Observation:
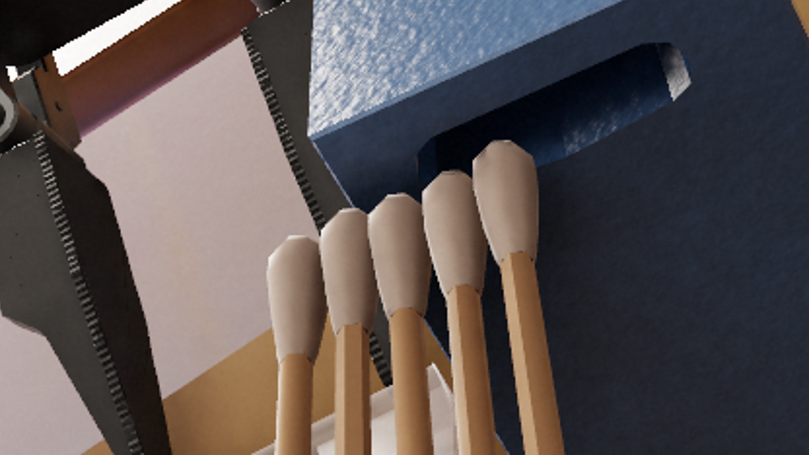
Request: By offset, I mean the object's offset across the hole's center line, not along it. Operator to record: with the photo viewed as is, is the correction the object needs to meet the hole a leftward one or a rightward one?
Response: Rightward

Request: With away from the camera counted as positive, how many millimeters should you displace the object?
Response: -3.2 mm
